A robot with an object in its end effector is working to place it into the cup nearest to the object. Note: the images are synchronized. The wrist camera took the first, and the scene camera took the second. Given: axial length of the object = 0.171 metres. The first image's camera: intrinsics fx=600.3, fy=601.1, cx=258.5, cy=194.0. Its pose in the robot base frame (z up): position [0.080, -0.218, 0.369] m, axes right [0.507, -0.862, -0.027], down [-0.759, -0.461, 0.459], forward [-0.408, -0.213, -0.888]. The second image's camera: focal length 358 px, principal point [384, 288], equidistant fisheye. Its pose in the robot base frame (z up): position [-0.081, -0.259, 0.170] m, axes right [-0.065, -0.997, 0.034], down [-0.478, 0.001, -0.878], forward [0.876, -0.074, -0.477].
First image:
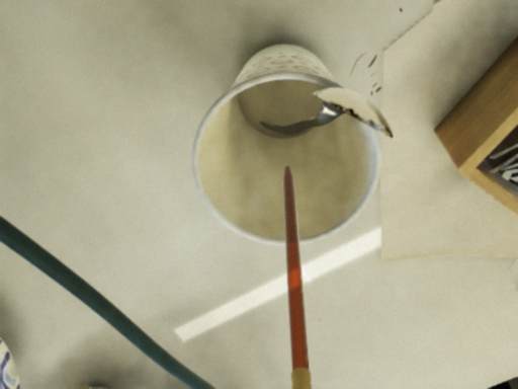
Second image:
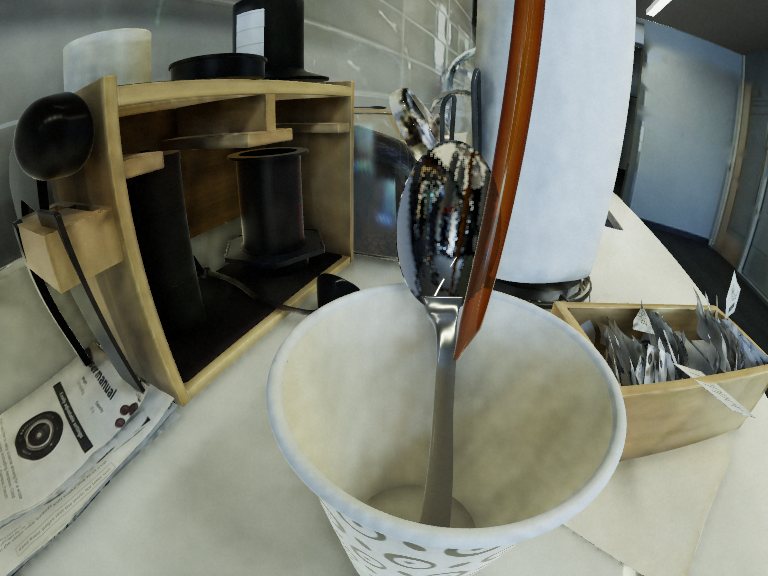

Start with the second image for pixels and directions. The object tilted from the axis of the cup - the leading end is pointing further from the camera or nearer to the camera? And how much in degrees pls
further, 1.5°
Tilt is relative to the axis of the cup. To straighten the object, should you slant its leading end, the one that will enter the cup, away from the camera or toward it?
toward
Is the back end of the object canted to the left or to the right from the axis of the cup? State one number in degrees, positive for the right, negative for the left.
+3.4
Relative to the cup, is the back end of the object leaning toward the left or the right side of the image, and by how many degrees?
Toward the right side, 3.4 degrees
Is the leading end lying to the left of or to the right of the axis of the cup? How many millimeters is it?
0.0 mm
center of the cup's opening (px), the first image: [286, 165]
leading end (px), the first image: [287, 167]
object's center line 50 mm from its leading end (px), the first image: [291, 228]
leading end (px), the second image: [457, 358]
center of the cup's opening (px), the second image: [455, 365]
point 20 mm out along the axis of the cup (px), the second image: [469, 292]
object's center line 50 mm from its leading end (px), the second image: [506, 140]
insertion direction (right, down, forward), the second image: [-0.03, 0.88, 0.48]
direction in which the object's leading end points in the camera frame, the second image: [-0.08, 0.85, 0.51]
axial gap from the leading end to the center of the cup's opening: 2.0 mm
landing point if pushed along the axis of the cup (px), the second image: [456, 364]
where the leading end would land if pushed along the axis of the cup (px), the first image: [287, 165]
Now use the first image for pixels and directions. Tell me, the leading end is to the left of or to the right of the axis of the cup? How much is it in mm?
right, 0.2 mm
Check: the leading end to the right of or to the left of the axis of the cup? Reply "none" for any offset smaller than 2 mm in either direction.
none
